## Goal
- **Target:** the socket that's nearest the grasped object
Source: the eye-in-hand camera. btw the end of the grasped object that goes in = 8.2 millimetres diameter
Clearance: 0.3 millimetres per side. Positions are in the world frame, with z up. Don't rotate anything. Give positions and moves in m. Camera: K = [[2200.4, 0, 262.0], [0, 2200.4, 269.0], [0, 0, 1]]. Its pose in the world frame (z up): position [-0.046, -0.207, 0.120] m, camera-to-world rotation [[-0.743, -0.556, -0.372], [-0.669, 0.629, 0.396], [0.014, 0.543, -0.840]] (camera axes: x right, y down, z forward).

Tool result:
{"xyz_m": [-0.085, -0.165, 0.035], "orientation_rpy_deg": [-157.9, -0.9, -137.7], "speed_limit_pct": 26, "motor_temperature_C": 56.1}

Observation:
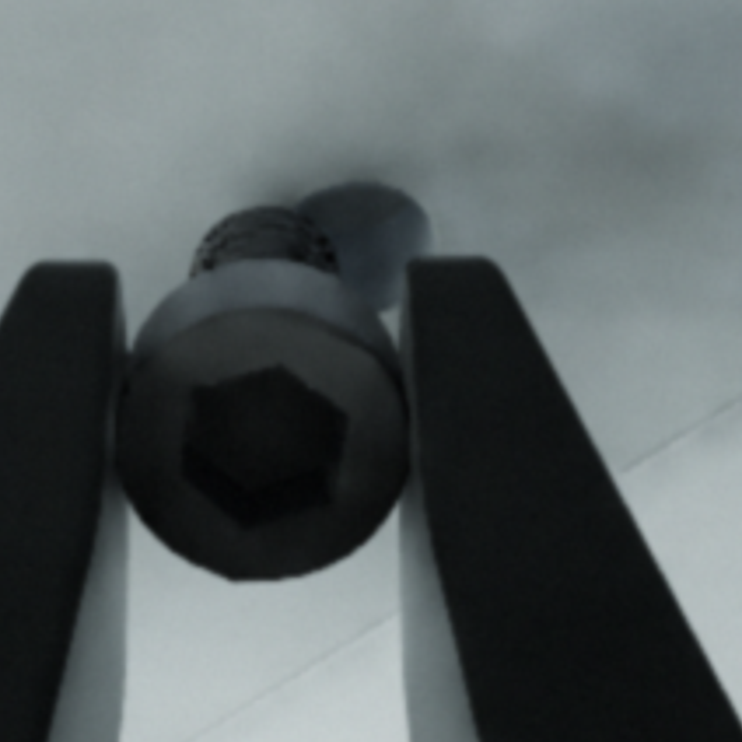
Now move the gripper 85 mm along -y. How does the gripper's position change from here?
[0.000, -0.085, 0.000]
